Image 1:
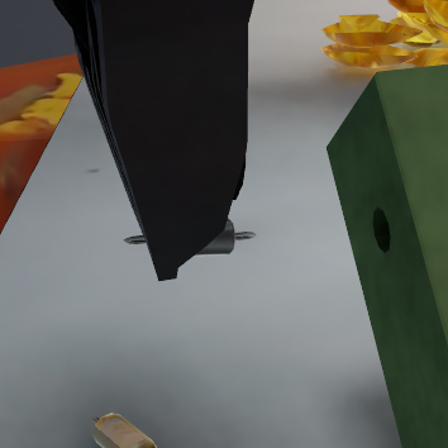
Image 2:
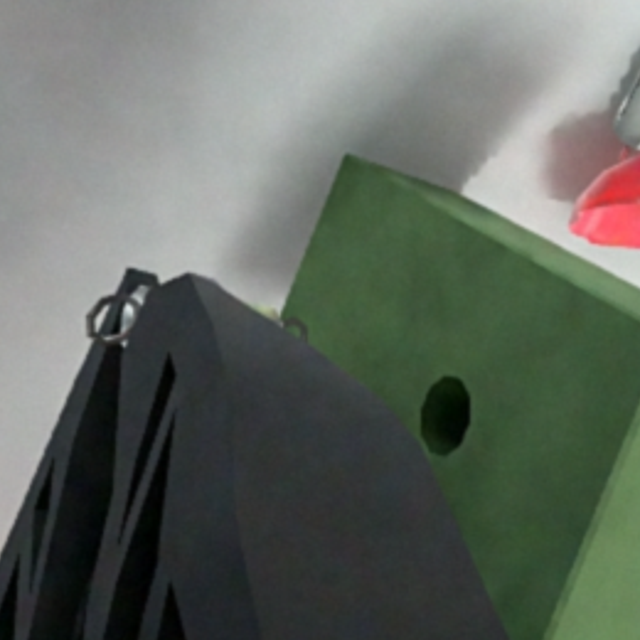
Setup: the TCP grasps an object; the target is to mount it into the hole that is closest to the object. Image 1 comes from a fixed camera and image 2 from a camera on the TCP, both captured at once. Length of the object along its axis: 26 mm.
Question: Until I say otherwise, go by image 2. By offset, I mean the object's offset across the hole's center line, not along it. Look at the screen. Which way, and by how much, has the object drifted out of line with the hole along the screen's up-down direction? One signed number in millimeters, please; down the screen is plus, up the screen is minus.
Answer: -4 mm
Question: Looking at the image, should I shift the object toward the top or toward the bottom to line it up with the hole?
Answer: Shift it toward the bottom of the image.
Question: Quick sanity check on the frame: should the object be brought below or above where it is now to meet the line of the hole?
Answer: Below
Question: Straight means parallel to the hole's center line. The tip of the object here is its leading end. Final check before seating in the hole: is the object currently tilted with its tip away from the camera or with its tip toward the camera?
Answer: It is tilted with its tip 5° away from the camera.
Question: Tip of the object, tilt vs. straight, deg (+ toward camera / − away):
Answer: -5°
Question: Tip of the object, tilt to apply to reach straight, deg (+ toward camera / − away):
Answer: 5°
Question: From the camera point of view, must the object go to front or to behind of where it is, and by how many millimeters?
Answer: To behind, 6 mm
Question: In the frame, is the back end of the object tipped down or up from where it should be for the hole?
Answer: down
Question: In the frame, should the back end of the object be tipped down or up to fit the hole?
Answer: up
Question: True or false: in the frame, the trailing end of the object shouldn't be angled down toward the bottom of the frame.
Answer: True
